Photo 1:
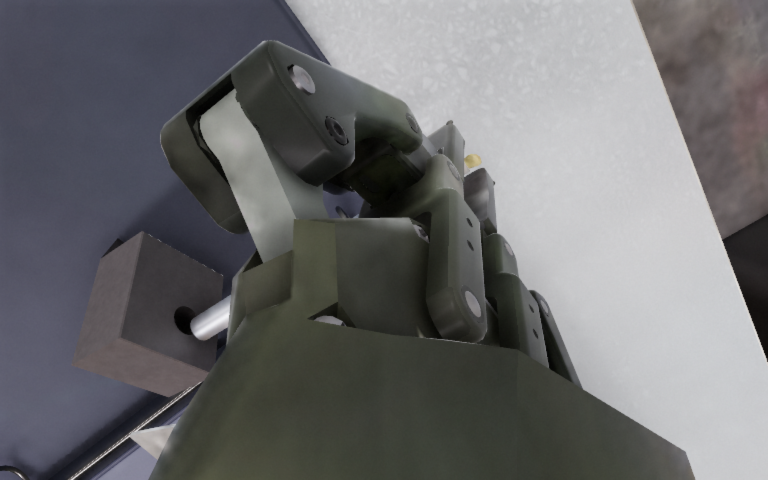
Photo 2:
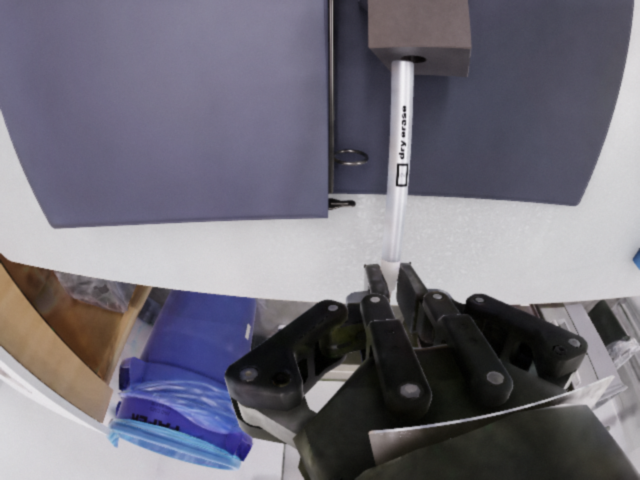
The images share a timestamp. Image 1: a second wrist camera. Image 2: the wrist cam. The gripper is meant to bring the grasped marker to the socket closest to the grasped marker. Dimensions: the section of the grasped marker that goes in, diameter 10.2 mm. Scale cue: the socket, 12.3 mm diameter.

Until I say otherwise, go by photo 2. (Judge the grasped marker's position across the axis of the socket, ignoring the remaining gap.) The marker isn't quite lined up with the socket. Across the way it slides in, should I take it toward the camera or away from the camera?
away
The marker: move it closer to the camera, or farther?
Farther
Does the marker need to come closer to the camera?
No.
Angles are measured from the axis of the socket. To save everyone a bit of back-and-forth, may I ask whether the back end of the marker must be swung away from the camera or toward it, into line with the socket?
Toward
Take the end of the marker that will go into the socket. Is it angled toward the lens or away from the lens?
Toward the lens
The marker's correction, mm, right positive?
5.1 mm
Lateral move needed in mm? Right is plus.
5.1 mm
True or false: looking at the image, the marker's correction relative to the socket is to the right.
True
